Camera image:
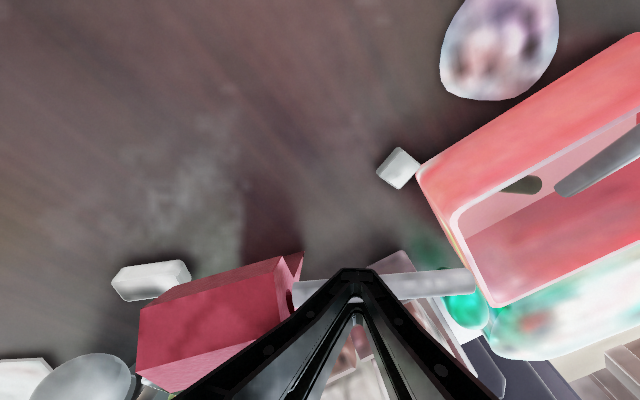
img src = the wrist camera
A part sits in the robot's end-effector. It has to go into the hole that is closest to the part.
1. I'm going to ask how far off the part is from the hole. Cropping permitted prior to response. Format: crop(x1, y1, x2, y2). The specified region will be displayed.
crop(240, 240, 340, 340)
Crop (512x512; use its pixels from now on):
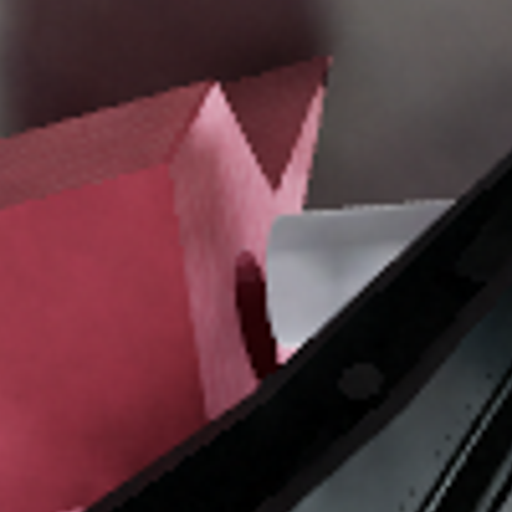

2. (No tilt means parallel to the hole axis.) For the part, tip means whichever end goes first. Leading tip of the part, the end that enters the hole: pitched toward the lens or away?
Toward the lens

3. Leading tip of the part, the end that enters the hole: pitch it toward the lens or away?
Away

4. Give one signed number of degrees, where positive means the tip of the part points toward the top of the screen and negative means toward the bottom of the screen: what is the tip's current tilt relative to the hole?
10

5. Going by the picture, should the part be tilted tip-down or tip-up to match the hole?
tip-down

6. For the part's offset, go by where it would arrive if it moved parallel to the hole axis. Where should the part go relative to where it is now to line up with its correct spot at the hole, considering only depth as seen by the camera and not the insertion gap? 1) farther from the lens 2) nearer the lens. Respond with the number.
1

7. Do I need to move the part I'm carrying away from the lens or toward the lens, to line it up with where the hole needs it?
I need to move it away from the lens.
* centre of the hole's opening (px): (257, 319)
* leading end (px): (274, 280)
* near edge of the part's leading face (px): (264, 283)
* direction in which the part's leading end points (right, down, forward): [-1.00, 0.09, 0.03]
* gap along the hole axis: 2.8 mm
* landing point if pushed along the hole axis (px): (240, 289)
